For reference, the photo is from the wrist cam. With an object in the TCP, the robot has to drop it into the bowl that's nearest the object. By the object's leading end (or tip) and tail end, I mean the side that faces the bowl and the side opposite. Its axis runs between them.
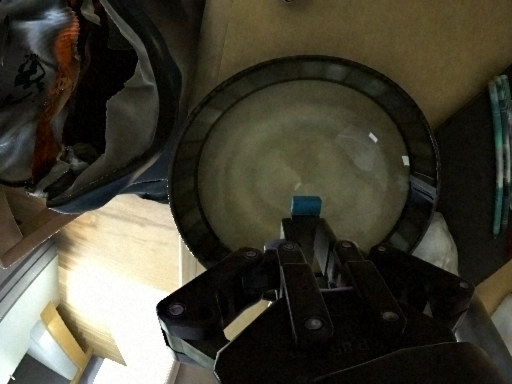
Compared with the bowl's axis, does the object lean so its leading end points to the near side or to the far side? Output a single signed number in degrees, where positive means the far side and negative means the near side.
4
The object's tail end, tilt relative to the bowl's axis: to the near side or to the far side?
near side
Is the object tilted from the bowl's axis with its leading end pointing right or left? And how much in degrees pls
5° left
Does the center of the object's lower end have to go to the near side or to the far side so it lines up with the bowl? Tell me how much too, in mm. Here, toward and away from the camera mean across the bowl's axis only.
19.4 mm to the near side
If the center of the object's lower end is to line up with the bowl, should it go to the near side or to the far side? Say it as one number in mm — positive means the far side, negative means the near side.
-19.4
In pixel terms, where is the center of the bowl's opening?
(309, 211)
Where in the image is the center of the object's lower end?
(301, 243)
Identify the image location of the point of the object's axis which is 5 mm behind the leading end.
(302, 247)
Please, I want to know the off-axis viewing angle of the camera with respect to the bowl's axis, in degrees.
32
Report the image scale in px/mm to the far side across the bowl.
1.3
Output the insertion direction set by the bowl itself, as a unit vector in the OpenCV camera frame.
[0.10, -0.46, 0.88]
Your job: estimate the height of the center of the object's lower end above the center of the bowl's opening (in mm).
8.3
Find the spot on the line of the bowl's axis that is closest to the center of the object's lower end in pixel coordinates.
(309, 218)
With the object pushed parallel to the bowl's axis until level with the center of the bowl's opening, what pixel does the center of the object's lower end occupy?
(300, 235)
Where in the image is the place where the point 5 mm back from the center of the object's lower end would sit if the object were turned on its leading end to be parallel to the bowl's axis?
(301, 247)
